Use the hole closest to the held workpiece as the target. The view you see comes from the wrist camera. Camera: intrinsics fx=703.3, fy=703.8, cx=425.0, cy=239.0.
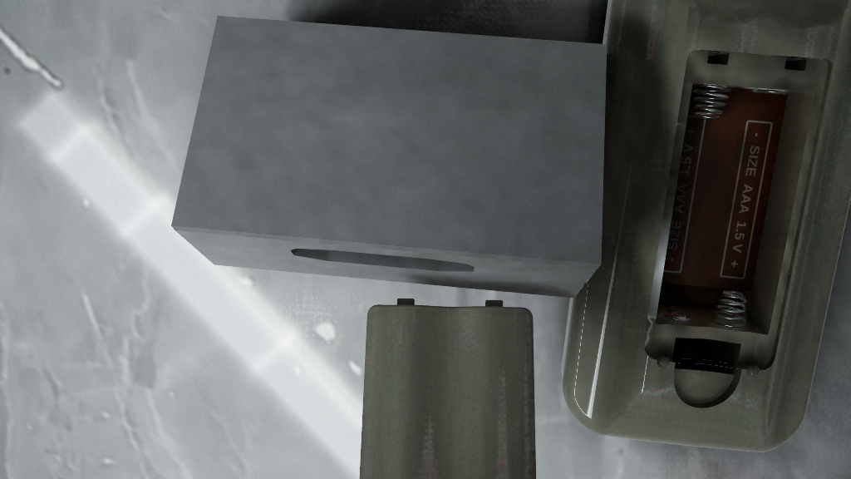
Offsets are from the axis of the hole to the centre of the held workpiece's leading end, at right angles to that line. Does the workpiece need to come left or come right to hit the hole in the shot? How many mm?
Left, 11 mm

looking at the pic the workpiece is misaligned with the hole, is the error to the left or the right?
to the right

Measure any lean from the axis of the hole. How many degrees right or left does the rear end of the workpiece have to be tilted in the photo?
4° left.
